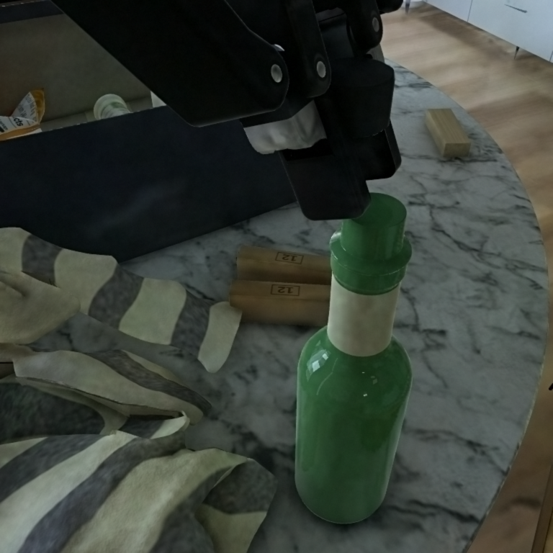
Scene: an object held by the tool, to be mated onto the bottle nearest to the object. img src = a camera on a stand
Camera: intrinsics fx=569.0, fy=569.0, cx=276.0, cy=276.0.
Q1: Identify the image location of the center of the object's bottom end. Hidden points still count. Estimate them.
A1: (350, 120)
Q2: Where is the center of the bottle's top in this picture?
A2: (375, 209)
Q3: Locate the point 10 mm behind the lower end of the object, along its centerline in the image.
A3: (353, 87)
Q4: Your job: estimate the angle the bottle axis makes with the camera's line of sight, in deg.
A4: 55.4 degrees
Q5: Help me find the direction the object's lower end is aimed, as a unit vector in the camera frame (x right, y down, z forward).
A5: [0.02, 0.74, 0.67]
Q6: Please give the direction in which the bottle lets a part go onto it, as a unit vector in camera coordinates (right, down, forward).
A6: [0.01, 0.75, 0.67]
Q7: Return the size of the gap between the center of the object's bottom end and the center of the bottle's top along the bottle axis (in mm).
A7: 29 mm
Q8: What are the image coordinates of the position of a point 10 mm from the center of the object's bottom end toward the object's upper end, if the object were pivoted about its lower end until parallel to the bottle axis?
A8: (353, 87)
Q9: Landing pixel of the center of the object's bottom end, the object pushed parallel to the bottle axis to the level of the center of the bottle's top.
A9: (343, 202)
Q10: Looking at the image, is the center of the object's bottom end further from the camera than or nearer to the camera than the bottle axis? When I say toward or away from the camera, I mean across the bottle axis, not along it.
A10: further
